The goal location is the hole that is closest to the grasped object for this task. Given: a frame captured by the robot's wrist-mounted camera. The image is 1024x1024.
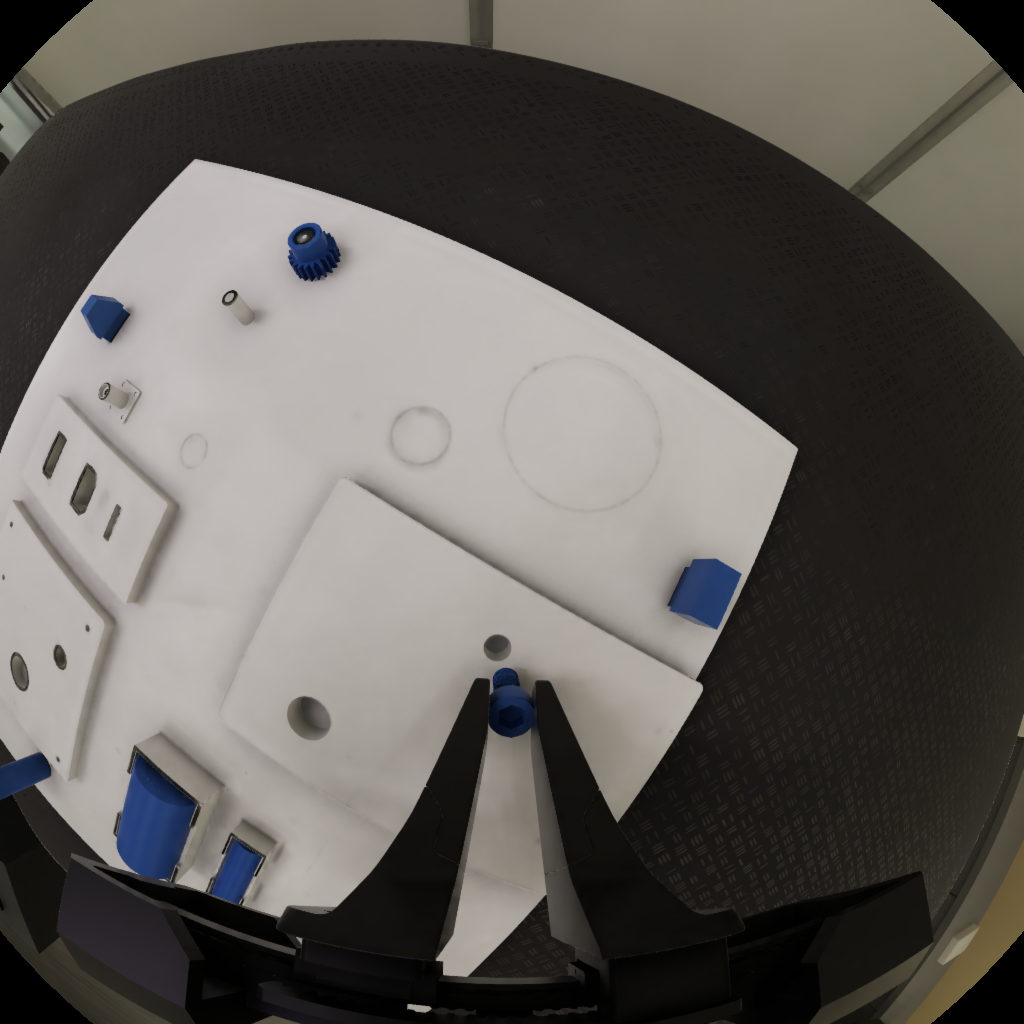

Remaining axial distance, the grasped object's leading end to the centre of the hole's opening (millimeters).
Can't tell exactly when looking along the axis: roughly 2 to 18 mm. A side view would help.
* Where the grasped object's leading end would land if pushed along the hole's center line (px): (504, 674)
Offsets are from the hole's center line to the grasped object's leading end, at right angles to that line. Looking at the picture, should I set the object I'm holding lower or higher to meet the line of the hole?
higher
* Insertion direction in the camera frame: [-0.06, 0.11, 0.99]
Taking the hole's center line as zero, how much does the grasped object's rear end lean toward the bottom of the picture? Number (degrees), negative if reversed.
7.5
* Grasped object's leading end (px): (505, 678)
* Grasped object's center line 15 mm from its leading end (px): (508, 697)
